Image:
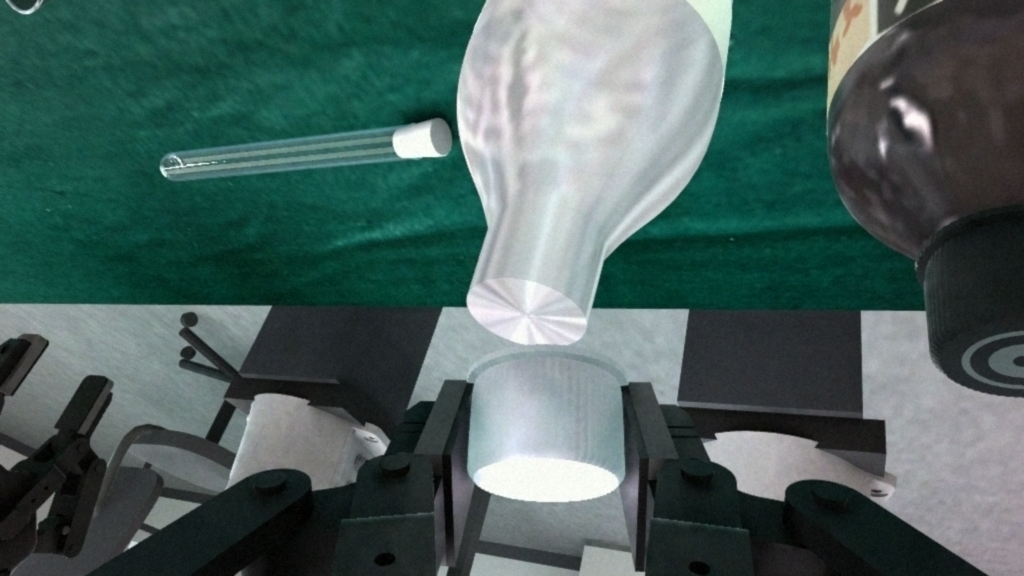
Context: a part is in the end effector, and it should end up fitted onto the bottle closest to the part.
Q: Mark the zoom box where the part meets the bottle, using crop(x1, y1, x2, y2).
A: crop(350, 190, 690, 530)
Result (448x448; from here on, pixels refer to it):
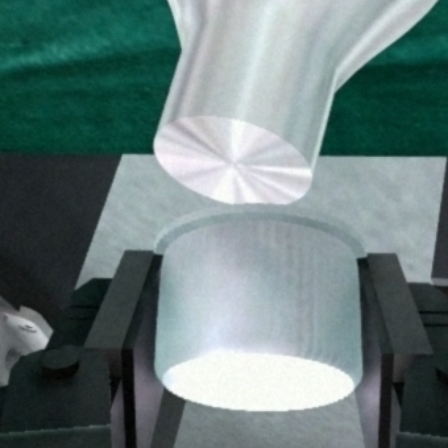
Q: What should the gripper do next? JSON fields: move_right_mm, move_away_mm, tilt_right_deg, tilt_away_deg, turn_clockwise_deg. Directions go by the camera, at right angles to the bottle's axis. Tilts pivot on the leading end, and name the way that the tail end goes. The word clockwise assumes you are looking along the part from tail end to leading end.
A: {"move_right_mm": -7.9, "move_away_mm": -10.4, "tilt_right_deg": -12, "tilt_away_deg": 0, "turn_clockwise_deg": 0}
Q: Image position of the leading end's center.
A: [259, 251]
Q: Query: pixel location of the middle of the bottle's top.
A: [231, 165]
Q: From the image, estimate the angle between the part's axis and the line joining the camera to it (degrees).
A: 66
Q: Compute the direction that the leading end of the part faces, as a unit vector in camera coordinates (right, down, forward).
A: [0.04, -0.85, 0.53]
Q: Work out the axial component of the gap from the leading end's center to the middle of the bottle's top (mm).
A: 8.4
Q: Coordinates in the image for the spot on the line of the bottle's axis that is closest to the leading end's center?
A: [219, 211]
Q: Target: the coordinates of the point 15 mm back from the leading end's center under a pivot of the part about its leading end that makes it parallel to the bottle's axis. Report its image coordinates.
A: [238, 336]
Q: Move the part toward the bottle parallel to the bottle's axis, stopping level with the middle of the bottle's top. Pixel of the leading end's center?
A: [270, 207]
